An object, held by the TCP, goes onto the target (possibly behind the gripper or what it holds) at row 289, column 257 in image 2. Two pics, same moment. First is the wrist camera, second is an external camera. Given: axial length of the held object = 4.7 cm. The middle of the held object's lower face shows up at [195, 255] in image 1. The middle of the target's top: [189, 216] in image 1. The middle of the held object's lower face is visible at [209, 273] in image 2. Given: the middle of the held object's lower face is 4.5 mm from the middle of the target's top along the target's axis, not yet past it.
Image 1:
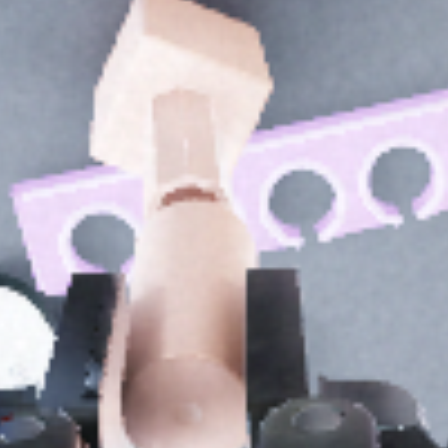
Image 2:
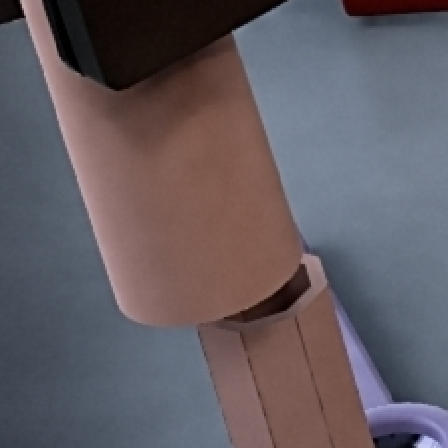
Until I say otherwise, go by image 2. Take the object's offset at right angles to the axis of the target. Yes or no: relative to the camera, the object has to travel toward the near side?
No

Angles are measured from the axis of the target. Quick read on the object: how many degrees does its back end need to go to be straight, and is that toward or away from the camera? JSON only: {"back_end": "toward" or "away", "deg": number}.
{"back_end": "toward", "deg": 3}

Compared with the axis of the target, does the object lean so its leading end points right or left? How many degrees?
1° right

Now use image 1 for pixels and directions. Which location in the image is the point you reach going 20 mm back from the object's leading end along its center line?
[192, 315]

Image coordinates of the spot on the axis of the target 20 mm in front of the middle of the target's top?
[194, 272]

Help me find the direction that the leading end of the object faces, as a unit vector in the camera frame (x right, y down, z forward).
[0.01, -0.22, 0.97]

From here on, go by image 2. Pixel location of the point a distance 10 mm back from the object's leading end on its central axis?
[179, 181]

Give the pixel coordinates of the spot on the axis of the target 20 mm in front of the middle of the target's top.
[204, 109]

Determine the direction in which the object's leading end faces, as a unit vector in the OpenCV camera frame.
[0.28, 0.89, 0.37]

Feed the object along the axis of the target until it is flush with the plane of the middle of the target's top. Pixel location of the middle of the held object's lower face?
[221, 313]

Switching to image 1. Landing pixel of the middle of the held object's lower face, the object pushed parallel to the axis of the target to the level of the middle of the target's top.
[194, 243]

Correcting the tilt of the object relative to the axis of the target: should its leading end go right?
No

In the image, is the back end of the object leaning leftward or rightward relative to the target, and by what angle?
Leftward, 4°
